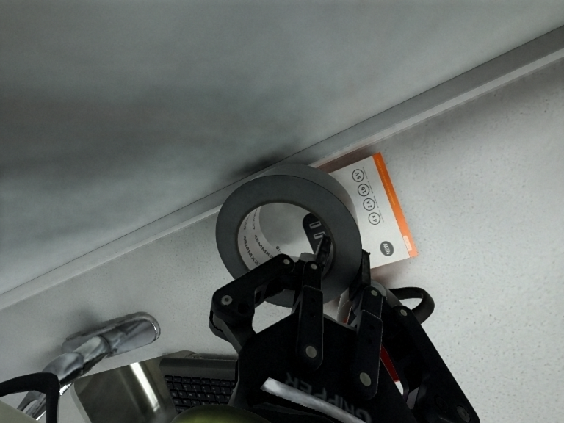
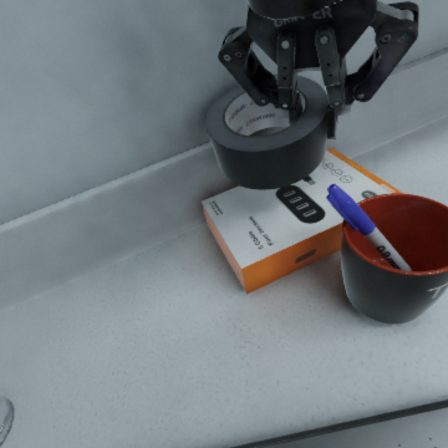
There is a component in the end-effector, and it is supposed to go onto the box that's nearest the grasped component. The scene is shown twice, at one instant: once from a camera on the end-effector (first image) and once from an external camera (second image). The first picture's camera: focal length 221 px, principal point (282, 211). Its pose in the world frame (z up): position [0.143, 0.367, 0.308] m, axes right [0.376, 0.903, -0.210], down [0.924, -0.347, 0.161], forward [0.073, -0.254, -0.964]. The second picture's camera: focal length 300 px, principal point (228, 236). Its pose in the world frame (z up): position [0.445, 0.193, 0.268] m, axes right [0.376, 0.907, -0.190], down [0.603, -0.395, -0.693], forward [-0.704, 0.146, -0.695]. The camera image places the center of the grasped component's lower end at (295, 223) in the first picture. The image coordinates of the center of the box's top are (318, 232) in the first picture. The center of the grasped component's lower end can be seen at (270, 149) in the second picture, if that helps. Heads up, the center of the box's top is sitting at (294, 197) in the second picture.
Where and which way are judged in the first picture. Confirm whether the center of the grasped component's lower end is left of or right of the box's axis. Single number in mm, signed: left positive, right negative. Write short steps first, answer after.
Leading end at (295, 223), box at (318, 232)
Gap along the axis ≈ 53.7 mm
Pushed straight on, it lands at (302, 214)
Its miss has a component of 16.7 px left
Scale that way ≈ 0.82 px/mm
Offset = 16.7 / 0.82 = 20.4 mm
Final answer: 20.4
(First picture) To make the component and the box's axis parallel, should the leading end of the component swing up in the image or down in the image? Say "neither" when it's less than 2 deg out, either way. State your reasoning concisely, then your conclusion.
Leading end at (295, 223)
50 mm back along its center line: (283, 248)
If it were straight, that would be at (285, 237)
The difference has a component of 11.9 px down in the image
At about 1.24 px/mm, that's 11.9 / 1.24 = 9.6 mm
Its back end leans asin(9.6 / 50) = 11° that way, so its leading end points up in the image
Final answer: Down
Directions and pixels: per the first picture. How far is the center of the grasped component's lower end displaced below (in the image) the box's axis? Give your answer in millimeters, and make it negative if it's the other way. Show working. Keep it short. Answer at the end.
Leading end at (295, 223), box at (318, 232)
Gap along the axis ≈ 53.7 mm
Pushed straight on, it lands at (302, 214)
Its miss has a component of 17.7 px up in the image
Scale that way ≈ 0.8 px/mm
Offset = 17.7 / 0.8 = 22.1 mm
Final answer: -22.1
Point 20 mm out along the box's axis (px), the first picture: (317, 236)
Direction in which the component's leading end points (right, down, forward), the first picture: [0.25, -0.35, 0.91]
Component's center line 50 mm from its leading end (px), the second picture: (264, 109)
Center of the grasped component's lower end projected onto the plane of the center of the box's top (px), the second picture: (274, 189)
